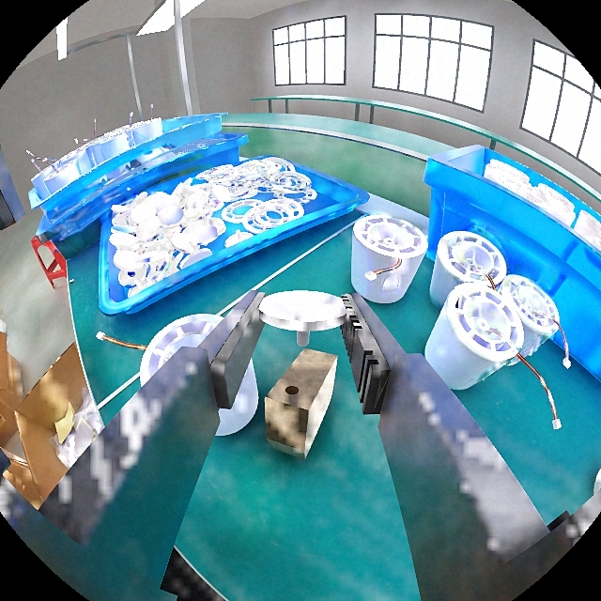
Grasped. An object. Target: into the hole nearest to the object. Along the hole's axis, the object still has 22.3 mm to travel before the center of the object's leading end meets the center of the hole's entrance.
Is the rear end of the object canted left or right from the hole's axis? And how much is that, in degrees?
left, 2°
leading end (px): [302, 344]
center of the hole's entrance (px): [292, 390]
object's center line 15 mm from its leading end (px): [303, 306]
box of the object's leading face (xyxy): [296, 341, 308, 347]
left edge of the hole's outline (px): [285, 389]
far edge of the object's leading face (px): [302, 341]
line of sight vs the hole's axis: 51°
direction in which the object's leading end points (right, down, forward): [-0.02, 0.95, 0.30]
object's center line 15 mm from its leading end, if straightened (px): [305, 307]
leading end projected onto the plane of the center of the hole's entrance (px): [299, 391]
